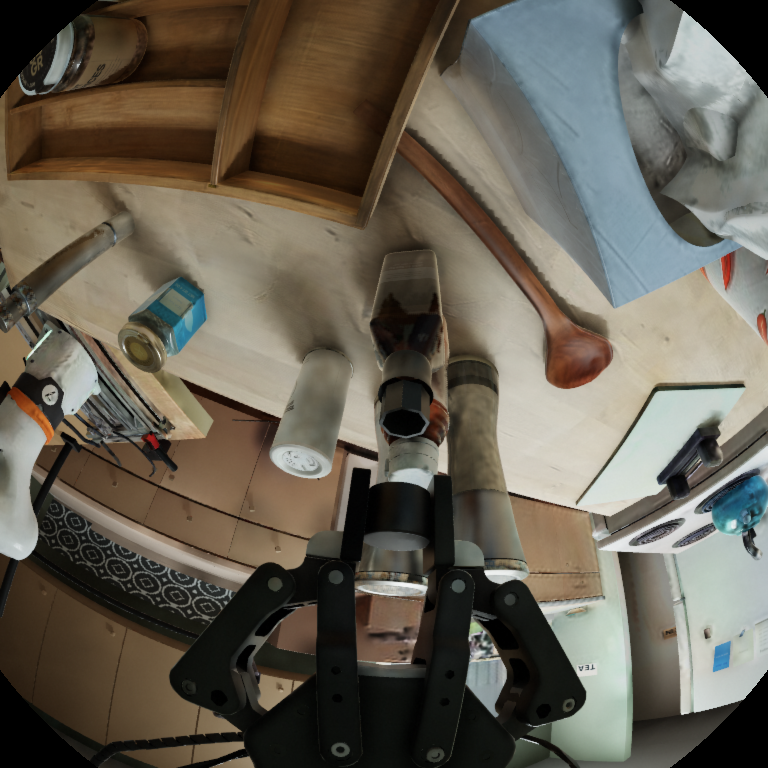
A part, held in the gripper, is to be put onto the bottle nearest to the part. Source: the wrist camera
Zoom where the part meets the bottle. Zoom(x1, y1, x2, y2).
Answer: zoom(290, 390, 480, 580)
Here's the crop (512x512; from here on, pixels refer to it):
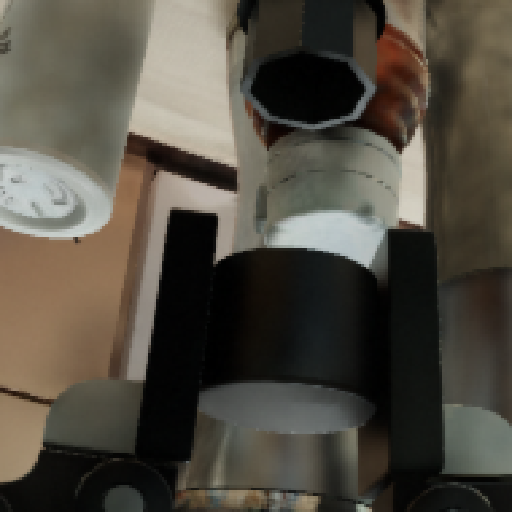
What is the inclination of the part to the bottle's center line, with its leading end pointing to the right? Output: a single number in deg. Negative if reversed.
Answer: 0
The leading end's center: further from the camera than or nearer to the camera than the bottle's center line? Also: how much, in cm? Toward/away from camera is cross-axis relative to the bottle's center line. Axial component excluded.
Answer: further, 1.2 cm
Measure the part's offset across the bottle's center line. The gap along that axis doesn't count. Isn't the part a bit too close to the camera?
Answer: No
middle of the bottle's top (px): [306, 90]
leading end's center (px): [293, 285]
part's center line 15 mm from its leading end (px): [287, 377]
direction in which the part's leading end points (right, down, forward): [0.09, -0.72, 0.69]
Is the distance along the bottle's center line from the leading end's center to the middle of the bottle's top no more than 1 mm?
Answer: no
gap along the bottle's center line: 2.8 cm
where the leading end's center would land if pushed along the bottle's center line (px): [304, 134]
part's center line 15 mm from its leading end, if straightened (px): [286, 376]
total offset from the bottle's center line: 1.2 cm
